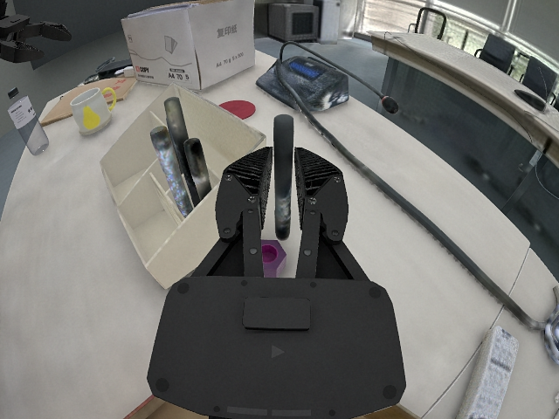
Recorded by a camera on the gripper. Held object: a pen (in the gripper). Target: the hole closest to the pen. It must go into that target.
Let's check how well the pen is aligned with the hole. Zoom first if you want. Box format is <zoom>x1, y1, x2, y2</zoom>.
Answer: <zoom>230, 180, 330, 280</zoom>
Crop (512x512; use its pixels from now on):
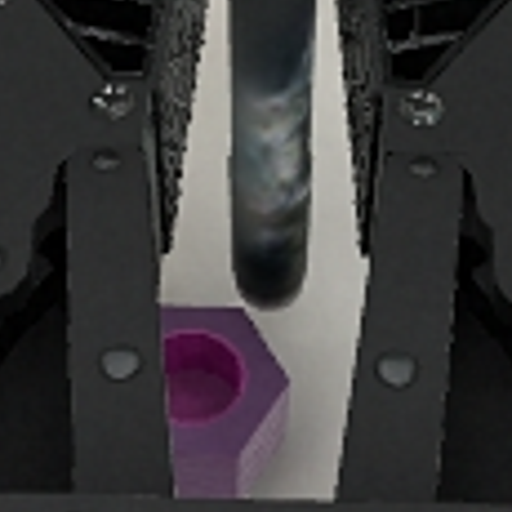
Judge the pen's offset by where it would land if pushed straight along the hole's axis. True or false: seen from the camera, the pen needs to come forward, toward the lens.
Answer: True
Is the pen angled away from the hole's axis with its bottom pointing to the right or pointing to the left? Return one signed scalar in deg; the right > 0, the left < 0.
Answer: 1
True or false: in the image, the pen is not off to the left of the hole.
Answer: True
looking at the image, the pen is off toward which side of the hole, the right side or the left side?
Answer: the right side
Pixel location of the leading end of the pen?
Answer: (269,285)
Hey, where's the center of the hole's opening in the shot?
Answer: (191,376)
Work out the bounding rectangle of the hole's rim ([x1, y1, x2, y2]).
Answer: [140, 333, 242, 421]
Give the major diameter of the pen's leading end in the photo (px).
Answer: 67
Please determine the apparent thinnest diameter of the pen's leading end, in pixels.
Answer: 55
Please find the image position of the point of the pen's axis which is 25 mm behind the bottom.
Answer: (270,215)
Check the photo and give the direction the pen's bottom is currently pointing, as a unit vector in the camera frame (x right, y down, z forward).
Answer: [0.00, 0.64, 0.77]
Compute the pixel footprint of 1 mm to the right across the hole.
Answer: 4.8
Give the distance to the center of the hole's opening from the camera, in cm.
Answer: 27.1 cm
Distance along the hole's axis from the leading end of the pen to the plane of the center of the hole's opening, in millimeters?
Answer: 5.0 mm
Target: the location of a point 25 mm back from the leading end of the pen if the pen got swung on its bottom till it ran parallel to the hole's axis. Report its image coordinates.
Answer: (272,215)
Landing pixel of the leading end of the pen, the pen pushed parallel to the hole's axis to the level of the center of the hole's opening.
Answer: (268,298)
